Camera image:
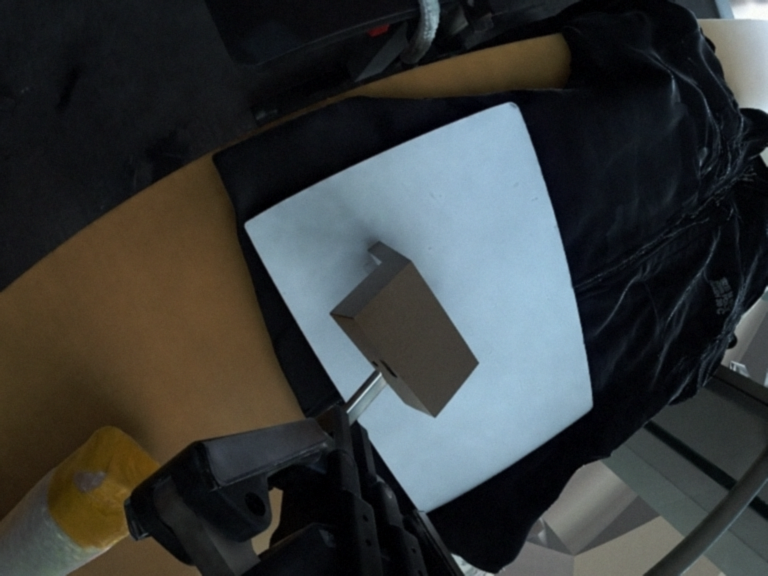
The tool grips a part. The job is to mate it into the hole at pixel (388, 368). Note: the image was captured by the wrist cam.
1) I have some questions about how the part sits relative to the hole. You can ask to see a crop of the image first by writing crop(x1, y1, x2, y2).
crop(320, 330, 420, 430)
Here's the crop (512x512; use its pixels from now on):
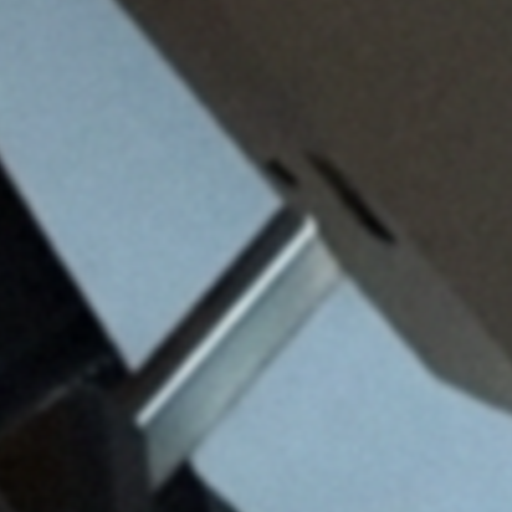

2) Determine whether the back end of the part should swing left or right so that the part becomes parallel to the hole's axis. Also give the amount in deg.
1.6° left

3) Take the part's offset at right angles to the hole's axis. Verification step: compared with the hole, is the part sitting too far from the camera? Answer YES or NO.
NO

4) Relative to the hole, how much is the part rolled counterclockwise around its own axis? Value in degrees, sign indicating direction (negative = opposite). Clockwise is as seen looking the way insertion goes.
-21.2

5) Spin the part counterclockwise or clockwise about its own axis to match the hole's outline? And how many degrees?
21.2° counterclockwise

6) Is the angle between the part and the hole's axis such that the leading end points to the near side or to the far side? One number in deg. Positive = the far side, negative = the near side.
0.4

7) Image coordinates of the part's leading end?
(318,235)

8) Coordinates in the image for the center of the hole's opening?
(350,198)

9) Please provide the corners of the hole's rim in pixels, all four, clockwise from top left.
(297,148), (329,159), (402,247), (369,234)

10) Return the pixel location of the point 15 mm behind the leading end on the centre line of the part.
(213,355)

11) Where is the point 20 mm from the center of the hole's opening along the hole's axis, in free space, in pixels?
(210,350)

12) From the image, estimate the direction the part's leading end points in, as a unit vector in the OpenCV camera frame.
[0.63, -0.67, 0.39]

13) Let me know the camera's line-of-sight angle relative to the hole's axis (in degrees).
76.1

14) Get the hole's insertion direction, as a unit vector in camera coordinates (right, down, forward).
[0.65, -0.66, 0.38]

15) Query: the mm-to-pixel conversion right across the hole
10.4

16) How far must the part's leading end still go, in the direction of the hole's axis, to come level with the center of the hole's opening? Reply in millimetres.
6 mm

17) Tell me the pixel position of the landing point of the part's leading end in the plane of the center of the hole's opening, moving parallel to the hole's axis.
(359,190)

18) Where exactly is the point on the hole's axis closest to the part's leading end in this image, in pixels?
(309,242)

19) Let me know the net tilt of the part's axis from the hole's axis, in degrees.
1.6
